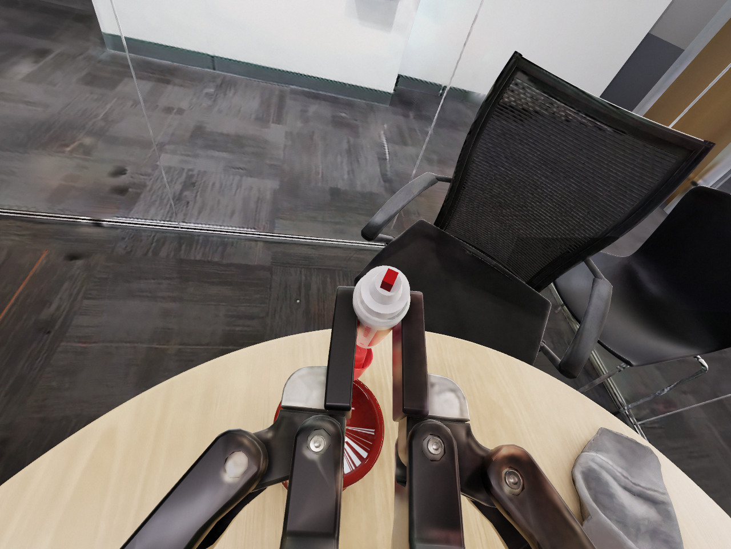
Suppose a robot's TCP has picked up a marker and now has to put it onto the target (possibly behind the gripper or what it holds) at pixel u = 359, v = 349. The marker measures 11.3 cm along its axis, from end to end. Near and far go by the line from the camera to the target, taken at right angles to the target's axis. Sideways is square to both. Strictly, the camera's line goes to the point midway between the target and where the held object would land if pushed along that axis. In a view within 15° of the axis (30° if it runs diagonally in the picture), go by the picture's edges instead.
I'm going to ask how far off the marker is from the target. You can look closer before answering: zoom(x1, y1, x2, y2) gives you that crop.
zoom(310, 260, 420, 370)
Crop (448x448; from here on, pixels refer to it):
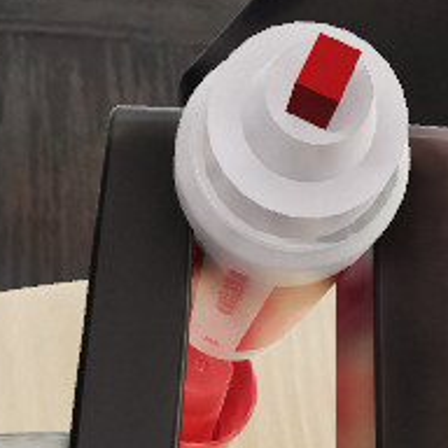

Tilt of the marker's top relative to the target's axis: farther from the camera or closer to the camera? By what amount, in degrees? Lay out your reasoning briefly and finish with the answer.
If it were straight, the marker would be seen about 32° from end-on
It's seen about 7° from end-on
Its top leans 32 - 7 = 25° closer to the camera, so its bottom points farther from the camera
Answer: 25 degrees closer

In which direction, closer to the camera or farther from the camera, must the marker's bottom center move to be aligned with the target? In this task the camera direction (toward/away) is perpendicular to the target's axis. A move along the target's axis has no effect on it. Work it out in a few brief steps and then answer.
Bottom at (233, 293), target at (201, 364)
Gap along the axis ≈ 6.2 mm
Pushed straight on, it lands at (223, 314)
Its miss has a component of 54.6 px farther from the camera
Scale that way ≈ 6.38 px/mm
Offset = 54.6 / 6.38 = 8.6 mm
Answer: closer

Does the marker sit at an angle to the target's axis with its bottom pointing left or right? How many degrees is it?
0 degrees
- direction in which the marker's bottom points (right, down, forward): [-0.04, 0.29, 0.96]
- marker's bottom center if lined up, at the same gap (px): (211, 343)
